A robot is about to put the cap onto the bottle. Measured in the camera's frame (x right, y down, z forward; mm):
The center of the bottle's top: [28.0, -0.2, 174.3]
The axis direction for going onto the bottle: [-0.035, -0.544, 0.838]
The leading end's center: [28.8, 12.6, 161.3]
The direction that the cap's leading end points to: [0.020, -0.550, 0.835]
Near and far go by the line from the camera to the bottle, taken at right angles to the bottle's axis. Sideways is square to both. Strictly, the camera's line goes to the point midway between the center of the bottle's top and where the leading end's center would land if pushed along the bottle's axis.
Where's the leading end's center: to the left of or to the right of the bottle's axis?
Left

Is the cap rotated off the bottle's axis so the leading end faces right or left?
Right

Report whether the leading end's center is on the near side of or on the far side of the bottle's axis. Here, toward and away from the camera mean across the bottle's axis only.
Far side
